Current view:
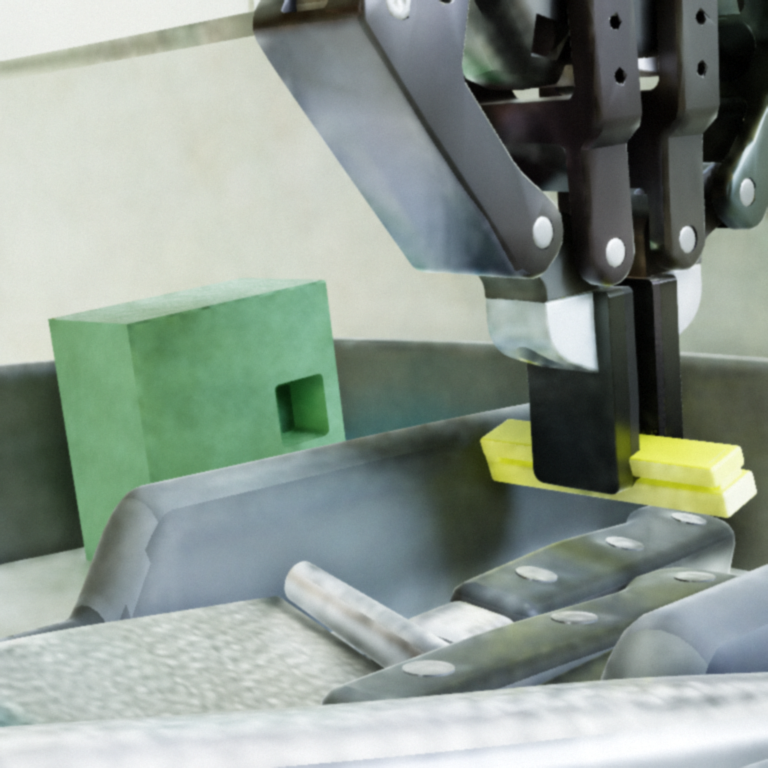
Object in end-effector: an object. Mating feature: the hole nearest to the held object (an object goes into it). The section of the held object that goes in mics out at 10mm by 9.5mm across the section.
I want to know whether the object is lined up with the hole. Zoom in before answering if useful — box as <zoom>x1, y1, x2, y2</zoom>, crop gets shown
<zoom>220, 270, 590, 640</zoom>
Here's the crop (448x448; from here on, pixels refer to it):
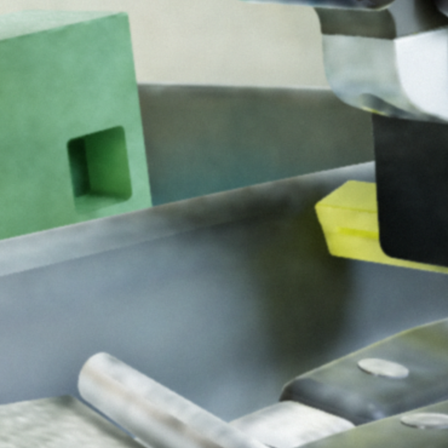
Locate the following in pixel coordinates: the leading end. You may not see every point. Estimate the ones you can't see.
(338, 217)
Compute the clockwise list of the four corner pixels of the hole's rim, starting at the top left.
(66, 140), (123, 124), (133, 198), (76, 216)
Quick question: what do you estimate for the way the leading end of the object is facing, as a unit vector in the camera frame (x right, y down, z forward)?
[-0.67, -0.07, 0.74]
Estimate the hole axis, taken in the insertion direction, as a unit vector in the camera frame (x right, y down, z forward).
[-0.68, -0.06, 0.73]
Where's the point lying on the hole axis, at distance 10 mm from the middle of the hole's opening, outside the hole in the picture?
(133, 174)
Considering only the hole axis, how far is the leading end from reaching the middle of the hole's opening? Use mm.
62.9 mm
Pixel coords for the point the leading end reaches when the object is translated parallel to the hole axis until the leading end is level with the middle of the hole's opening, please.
(99, 186)
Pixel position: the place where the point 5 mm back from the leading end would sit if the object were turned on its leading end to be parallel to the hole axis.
(360, 220)
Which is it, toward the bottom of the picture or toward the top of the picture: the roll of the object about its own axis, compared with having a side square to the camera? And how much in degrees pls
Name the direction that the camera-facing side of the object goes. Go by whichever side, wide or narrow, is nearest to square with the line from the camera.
Down, 34 degrees
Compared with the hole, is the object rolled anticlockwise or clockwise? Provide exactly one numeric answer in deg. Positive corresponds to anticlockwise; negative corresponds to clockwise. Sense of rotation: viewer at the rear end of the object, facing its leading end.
14
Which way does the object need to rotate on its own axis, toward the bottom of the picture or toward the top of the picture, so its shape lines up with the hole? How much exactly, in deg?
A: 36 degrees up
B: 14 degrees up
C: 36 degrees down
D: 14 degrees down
B
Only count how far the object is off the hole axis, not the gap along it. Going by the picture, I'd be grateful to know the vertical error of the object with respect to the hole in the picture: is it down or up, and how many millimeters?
Down, 3.2 mm
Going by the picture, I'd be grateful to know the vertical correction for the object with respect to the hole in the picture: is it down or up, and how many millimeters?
Up, 3.2 mm
